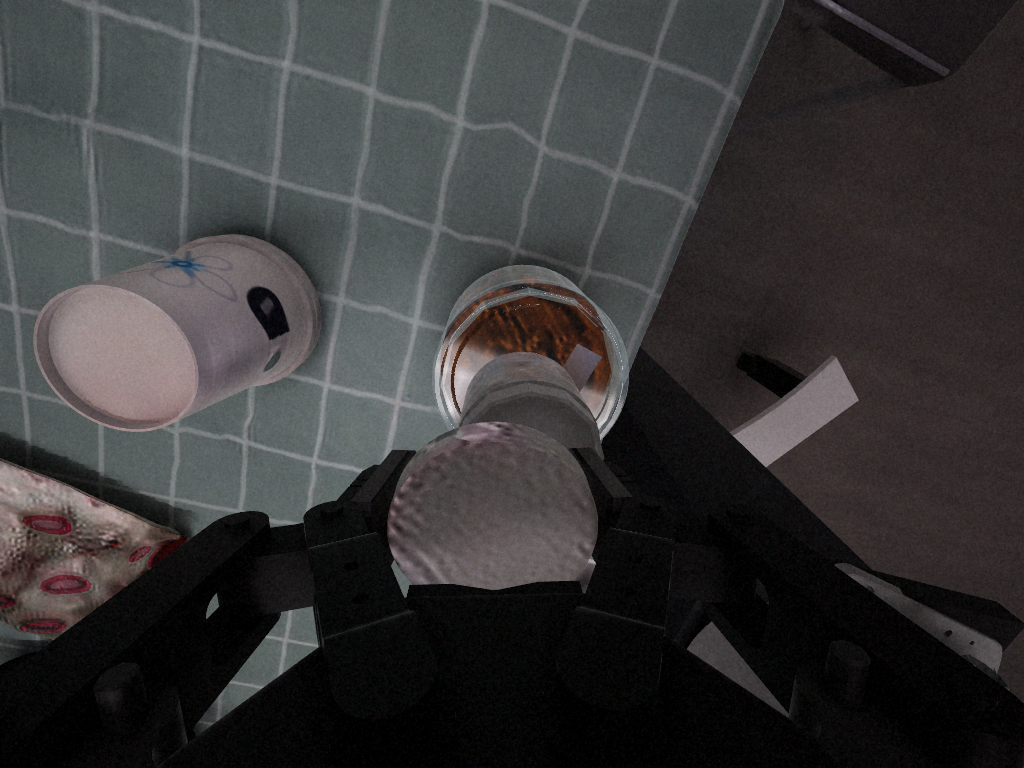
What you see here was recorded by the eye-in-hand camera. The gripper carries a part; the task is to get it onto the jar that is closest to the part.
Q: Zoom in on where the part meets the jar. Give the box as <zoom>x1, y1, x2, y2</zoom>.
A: <zoom>330, 260, 710, 640</zoom>
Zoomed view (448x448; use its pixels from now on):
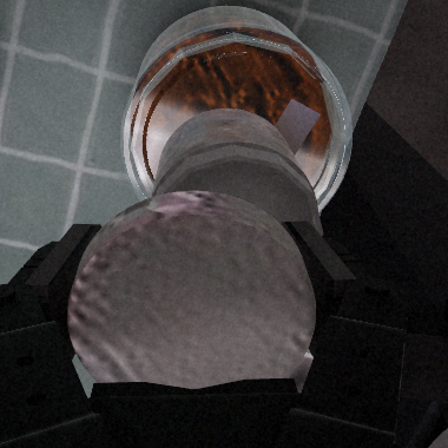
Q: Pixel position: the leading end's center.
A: (192, 294)
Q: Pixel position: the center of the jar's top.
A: (235, 236)
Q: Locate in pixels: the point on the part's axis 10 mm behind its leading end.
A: (192, 321)
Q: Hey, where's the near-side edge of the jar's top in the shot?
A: (230, 155)
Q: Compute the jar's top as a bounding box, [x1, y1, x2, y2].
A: [149, 156, 321, 308]
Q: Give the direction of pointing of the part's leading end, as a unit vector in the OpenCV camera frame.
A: [-0.04, -0.37, 0.93]
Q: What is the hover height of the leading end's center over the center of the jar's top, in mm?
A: 25.1
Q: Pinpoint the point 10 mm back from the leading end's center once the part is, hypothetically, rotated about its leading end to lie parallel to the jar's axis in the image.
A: (192, 321)
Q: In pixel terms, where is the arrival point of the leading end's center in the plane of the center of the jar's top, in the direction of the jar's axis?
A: (192, 240)
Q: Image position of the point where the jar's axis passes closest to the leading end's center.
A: (243, 289)
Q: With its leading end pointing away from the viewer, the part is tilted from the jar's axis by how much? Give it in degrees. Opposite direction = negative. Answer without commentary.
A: -1
